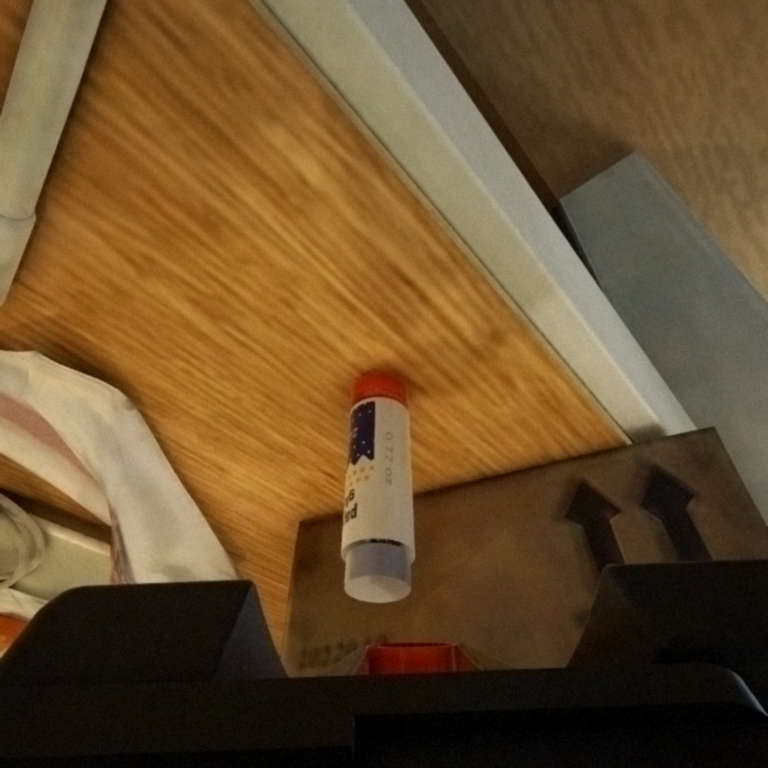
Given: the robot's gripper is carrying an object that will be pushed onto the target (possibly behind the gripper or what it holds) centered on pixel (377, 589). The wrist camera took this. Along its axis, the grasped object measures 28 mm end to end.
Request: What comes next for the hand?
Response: Tilt the object's rear end 19.9° toward the camera, pivoting on its leading end. Shift the object 10.9 mm left and 6.6 mm away from the camera. Then push it straight on.
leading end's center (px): (412, 644)
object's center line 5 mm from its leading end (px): (412, 664)
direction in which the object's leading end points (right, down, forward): [-0.01, -0.91, 0.41]
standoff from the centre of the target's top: 18.7 mm
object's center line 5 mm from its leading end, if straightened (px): (412, 663)
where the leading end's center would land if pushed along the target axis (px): (411, 581)
